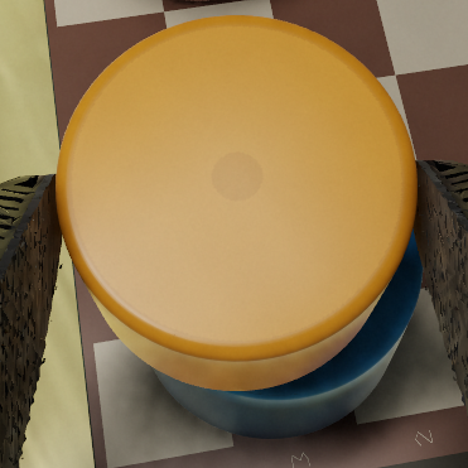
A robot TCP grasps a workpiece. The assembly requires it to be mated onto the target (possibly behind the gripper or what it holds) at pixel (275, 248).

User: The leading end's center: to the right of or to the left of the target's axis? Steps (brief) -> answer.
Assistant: Leading end at (236, 239), target at (275, 248)
Gap along the axis ≈ 4.0 mm
Pushed straight on, it lands at (236, 247)
Its miss has a component of 39.5 px left
Scale that way ≈ 5.52 px/mm
Offset = 39.5 / 5.52 = 7.2 mm
So: left
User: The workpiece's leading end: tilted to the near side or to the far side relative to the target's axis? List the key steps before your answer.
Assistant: Leading end at (236, 239)
30 mm back along its center line: (237, 189)
If it were straight, that would be at (237, 169)
The difference has a component of 20.0 px to the near side
At about 5.91 px/mm, that's 20.0 / 5.91 = 3.4 mm
Its back end leans asin(3.4 / 30) = 7° that way, so its leading end points to the far side
So: far side
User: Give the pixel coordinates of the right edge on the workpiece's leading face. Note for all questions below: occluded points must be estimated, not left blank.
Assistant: (387, 249)
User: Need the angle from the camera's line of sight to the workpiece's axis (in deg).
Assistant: 15
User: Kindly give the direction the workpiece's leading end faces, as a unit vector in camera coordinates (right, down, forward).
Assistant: [-0.02, 0.32, 0.95]
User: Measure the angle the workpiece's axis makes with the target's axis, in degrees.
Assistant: 6
